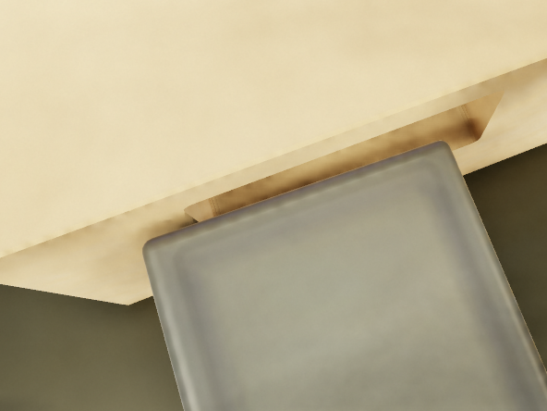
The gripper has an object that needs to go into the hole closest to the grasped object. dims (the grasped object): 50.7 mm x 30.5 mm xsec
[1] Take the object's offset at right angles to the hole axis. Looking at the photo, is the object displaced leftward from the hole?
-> Yes

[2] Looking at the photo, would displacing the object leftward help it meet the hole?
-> No

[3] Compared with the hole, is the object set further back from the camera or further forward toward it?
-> Further back

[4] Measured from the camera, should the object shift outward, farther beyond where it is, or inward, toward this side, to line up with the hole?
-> Inward
